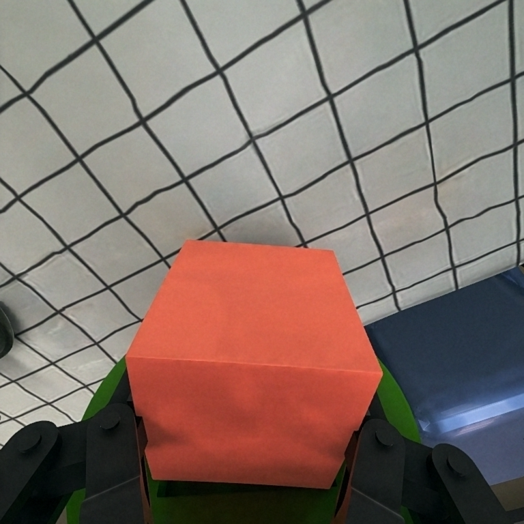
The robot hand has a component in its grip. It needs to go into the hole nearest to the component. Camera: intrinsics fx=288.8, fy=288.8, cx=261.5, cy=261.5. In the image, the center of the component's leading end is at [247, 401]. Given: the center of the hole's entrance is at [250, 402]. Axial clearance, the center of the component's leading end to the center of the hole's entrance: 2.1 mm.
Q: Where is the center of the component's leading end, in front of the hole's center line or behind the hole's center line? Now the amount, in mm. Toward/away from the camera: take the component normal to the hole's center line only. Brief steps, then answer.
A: Leading end at [247, 401], hole at [250, 402]
Gap along the axis ≈ 2.1 mm
Pushed straight in, it lands at [247, 403]
Its miss has a component of 1.6 px toward the viewer
Scale that way ≈ 1.9 px/mm
Offset = 1.6 / 1.9 = 0.8 mm
Answer: 0.8 mm in front
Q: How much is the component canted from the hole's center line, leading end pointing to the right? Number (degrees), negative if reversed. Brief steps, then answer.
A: Leading end at [247, 401]
50 mm back along its center line: [253, 324]
If it were straight, that would be at [246, 325]
The difference has a component of 7.2 px to the right
At about 2.51 px/mm, that's 7.2 / 2.51 = 2.9 mm
Its tail end leans asin(2.9 / 50) = 3° that way, so its leading end points to the left
Answer: -3
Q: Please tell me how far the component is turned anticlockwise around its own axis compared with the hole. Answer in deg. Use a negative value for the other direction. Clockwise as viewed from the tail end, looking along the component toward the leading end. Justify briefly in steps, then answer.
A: Across its leading end, its midline runs from [176, 396] to [317, 405]
Matched to the hole, that would run from [175, 401] to [316, 400]
So it's rolled about 4° clockwise
Answer: -4
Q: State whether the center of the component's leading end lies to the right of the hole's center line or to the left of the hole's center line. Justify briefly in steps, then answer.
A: Leading end at [247, 401], hole at [250, 402]
Gap along the axis ≈ 2.1 mm
Pushed straight in, it lands at [247, 403]
Its miss has a component of 2.9 px to the left
Scale that way ≈ 2.03 px/mm
Offset = 2.9 / 2.03 = 1.4 mm
Answer: Left
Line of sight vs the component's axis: 33 degrees
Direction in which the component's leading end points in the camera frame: [-0.07, 0.86, 0.51]
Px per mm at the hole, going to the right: 2.0
